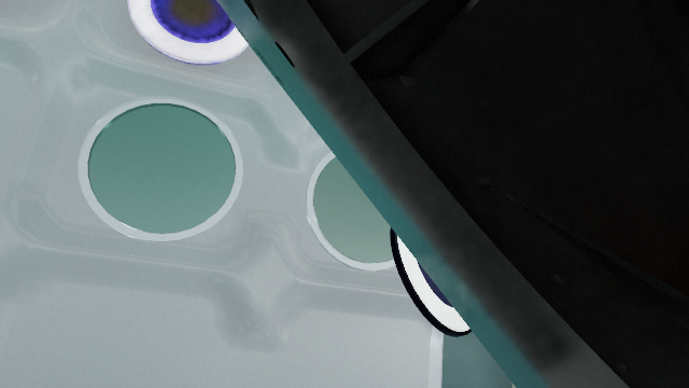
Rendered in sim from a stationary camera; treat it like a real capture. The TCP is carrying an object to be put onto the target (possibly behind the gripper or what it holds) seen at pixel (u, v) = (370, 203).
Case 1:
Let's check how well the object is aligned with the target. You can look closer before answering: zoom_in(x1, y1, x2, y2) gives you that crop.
zoom_in(240, 18, 610, 388)
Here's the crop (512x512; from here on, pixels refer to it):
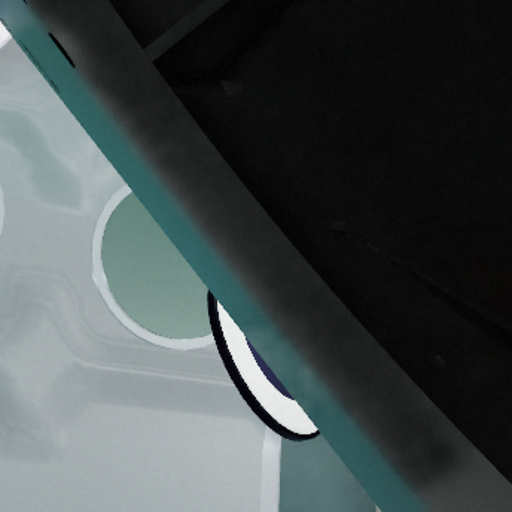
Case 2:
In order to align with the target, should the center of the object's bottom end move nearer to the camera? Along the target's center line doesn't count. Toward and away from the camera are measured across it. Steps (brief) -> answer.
Leading end at [267, 347], target at [180, 257]
Gap along the axis ≈ 14.8 mm
Pushed straight on, it lands at [237, 351]
Its miss has a component of 22.7 px further from the camera
Scale that way ≈ 3.48 px/mm
Offset = 22.7 / 3.48 = 6.5 mm
=> yes
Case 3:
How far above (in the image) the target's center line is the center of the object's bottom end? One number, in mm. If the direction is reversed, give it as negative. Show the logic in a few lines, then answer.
Leading end at [267, 347], target at [180, 257]
Gap along the axis ≈ 14.8 mm
Pushed straight on, it lands at [237, 351]
Its miss has a component of 107.3 px toward the bottom of the picture
Scale that way ≈ 3.93 px/mm
Offset = 107.3 / 3.93 = 27.3 mm
=> -27.3
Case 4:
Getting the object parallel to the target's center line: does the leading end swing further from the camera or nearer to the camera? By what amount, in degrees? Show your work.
If it were straight, the object would be seen about 31° from end-on
It's seen about 64° from end-on
Its rear end leans 64 - 31 = 33° further from the camera, so its leading end points nearer to the camera
=> further, 33°
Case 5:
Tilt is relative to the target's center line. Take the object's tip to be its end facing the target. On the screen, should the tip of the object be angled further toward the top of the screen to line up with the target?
Yes
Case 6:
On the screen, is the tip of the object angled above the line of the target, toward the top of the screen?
No
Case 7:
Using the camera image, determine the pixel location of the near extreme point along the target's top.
[96, 281]
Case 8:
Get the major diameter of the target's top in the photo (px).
182 px
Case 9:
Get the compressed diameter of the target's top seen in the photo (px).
163 px
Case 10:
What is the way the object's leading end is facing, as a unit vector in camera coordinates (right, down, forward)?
[-0.71, 0.47, 0.52]
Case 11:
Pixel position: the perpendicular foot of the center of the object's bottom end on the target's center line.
[204, 243]
